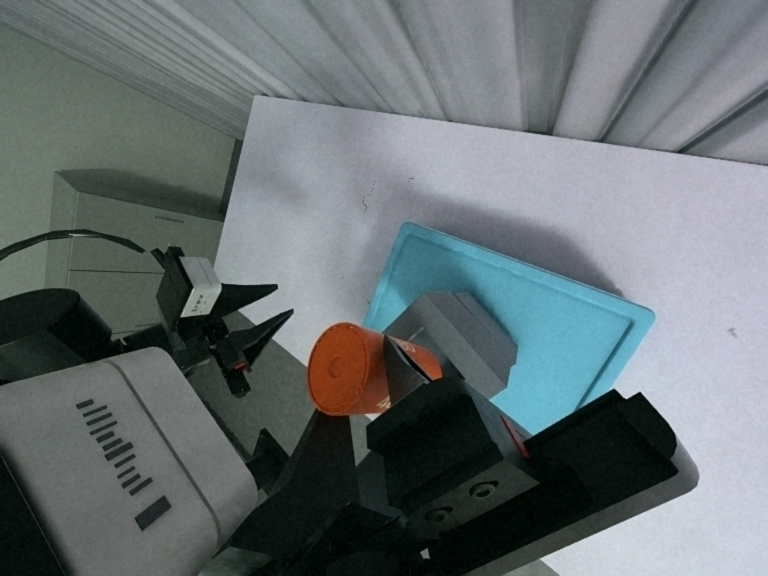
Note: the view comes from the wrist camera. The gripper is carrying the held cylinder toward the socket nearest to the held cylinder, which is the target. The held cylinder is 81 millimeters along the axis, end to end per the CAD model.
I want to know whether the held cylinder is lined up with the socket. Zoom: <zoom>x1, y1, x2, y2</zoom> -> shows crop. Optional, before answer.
<zoom>230, 250, 530, 550</zoom>
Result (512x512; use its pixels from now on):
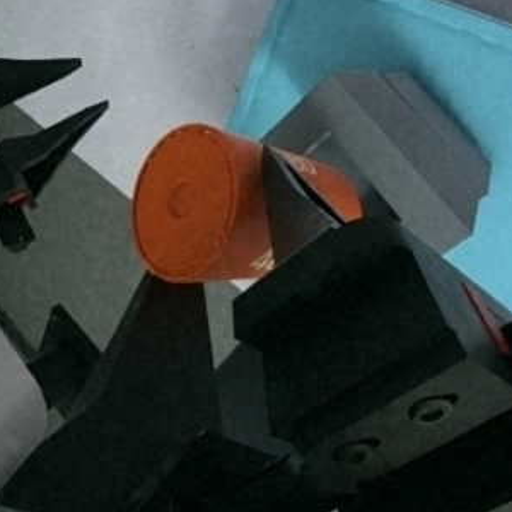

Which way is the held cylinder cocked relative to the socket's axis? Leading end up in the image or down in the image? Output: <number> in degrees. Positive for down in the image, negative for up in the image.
19.7

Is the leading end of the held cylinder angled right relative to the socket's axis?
yes

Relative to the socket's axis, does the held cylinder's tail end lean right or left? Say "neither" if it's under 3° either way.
left

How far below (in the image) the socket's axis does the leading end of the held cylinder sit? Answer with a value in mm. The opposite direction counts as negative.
0.3

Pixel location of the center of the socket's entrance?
(326, 204)

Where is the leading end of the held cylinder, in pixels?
(313, 216)

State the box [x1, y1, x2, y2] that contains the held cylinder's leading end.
[270, 163, 362, 275]

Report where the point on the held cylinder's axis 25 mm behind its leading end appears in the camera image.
(281, 212)

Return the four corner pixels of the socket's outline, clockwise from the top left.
(260, 190), (328, 130), (403, 220), (323, 278)

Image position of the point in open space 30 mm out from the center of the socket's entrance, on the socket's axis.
(300, 225)

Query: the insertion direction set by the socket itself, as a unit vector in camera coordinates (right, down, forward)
[0.48, -0.01, 0.88]

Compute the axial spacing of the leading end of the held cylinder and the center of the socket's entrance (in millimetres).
17.2 mm

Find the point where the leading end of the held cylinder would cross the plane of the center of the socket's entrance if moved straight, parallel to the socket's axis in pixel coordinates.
(326, 205)
